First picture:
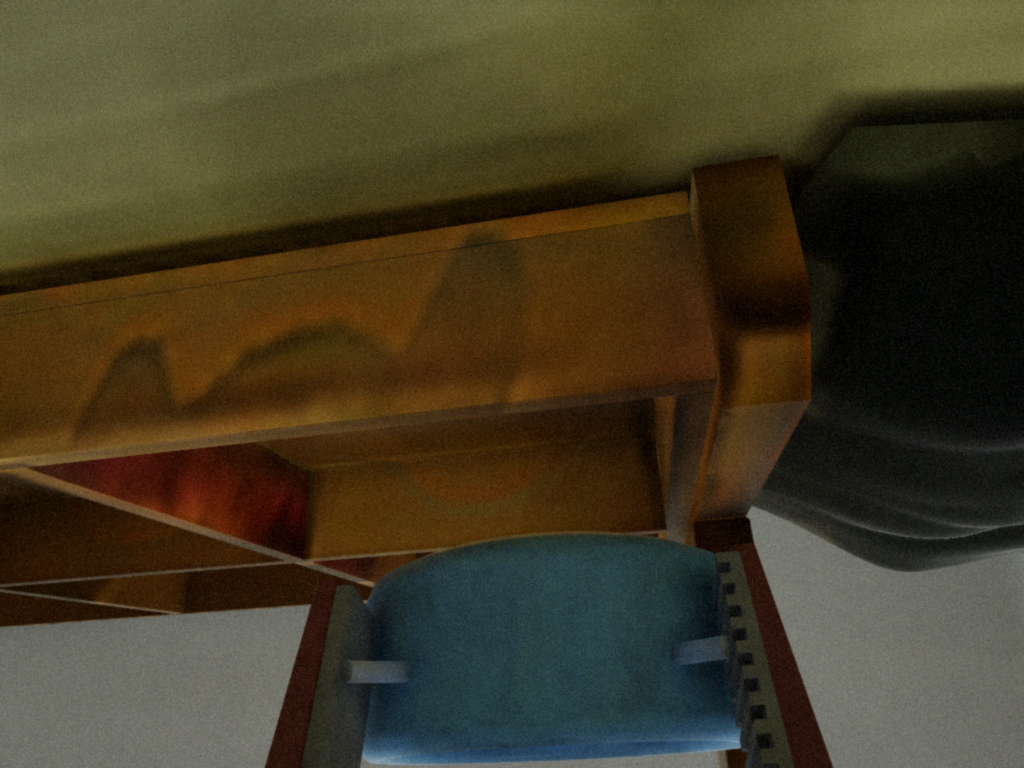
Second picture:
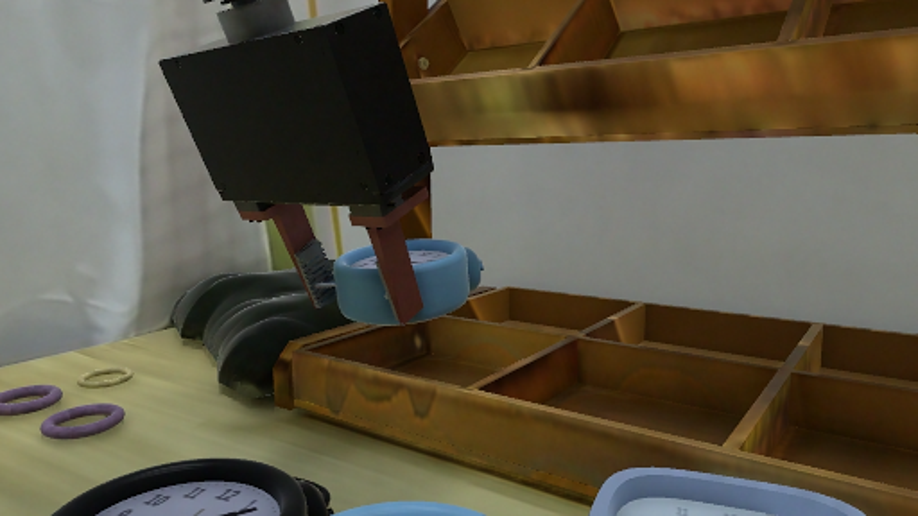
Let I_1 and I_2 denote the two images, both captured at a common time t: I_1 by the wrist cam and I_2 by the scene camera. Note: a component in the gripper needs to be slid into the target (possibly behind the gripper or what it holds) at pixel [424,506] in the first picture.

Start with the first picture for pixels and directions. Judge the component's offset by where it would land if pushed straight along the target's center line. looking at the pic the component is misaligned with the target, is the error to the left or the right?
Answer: to the right
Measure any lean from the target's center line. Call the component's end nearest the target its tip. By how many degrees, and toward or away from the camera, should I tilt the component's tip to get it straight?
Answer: 7 degrees, toward the camera.
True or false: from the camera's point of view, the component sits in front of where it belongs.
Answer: True
